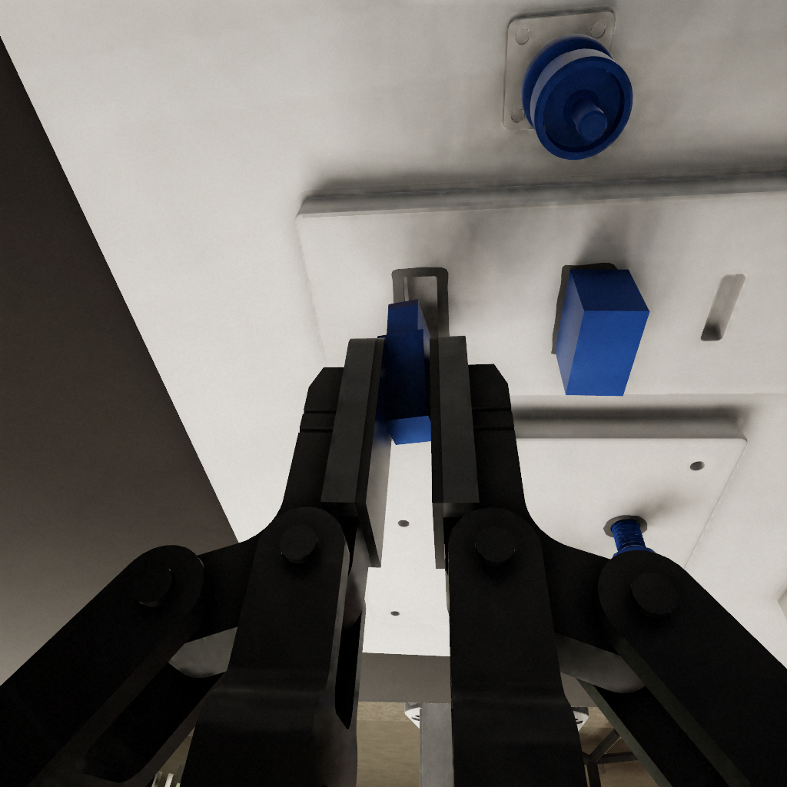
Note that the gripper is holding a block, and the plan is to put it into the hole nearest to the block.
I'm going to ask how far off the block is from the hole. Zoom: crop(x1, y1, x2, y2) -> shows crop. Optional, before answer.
crop(290, 200, 540, 450)
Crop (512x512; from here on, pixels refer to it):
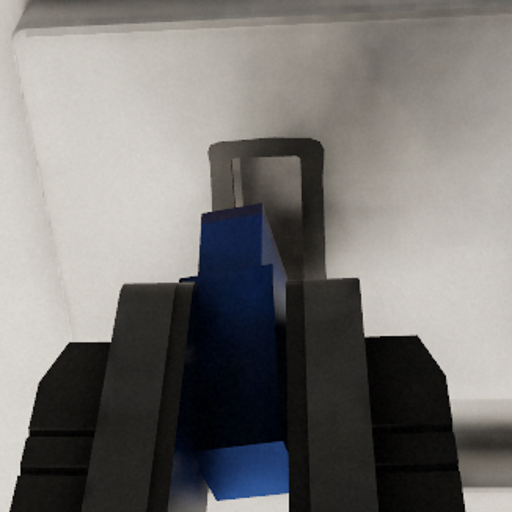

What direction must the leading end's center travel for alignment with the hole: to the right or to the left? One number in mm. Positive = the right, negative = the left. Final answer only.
2

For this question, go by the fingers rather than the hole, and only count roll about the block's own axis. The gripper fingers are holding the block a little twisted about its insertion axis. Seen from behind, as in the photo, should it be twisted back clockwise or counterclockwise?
Clockwise

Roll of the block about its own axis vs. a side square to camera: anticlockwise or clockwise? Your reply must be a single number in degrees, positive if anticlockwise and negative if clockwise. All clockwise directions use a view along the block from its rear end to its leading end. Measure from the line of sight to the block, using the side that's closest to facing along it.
15

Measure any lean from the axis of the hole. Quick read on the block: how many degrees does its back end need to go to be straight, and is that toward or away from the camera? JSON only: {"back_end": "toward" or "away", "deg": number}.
{"back_end": "toward", "deg": 14}

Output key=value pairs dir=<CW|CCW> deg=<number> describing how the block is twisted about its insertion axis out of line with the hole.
dir=CCW deg=10

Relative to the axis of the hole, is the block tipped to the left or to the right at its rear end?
right

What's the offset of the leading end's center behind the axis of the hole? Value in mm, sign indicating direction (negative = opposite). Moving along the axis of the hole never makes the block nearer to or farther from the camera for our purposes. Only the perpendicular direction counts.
0

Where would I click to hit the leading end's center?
[252, 265]

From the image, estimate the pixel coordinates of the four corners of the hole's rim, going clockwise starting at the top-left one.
[231, 157], [299, 155], [304, 304], [242, 305]

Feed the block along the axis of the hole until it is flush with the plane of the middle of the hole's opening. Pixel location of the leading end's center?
[255, 236]

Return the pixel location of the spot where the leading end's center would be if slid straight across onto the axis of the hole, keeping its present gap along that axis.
[267, 263]
